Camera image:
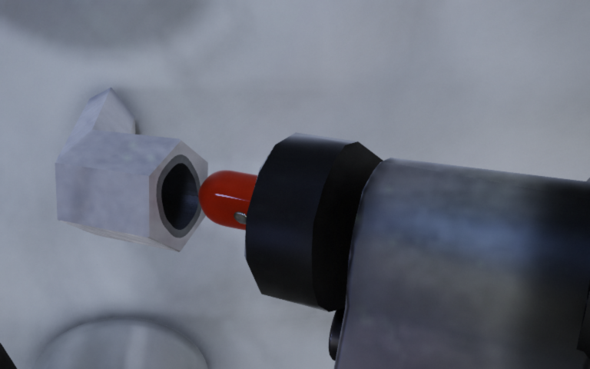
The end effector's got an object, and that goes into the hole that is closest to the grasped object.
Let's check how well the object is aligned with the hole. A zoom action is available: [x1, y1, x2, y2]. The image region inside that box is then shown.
[150, 130, 280, 260]
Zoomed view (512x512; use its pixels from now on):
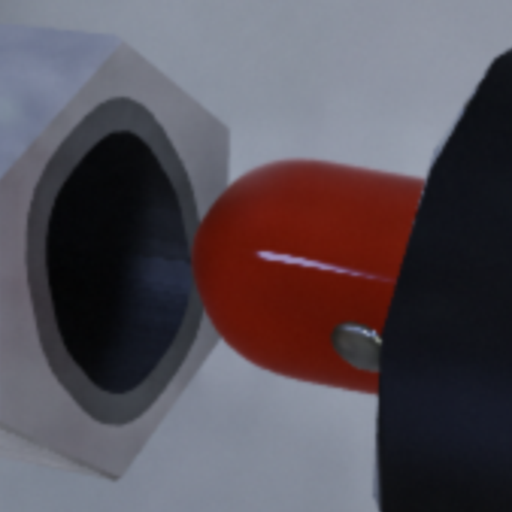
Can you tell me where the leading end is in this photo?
[207, 254]
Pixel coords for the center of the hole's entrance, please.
[122, 264]
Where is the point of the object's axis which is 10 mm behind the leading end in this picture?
[321, 272]
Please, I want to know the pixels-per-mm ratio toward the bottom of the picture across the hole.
13.1
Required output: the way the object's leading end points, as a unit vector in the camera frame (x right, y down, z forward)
[-0.92, -0.14, 0.37]
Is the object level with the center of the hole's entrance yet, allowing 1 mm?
no
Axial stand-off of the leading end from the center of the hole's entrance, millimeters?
5.2 mm
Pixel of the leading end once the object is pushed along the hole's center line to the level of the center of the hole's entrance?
[150, 245]
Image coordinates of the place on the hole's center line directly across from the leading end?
[180, 272]
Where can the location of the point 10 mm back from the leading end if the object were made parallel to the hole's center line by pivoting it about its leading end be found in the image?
[320, 270]
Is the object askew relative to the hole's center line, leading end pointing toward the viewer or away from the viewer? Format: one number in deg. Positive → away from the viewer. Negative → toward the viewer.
-1
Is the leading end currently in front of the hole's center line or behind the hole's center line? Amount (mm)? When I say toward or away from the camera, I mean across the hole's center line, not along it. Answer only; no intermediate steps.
3.4 mm behind
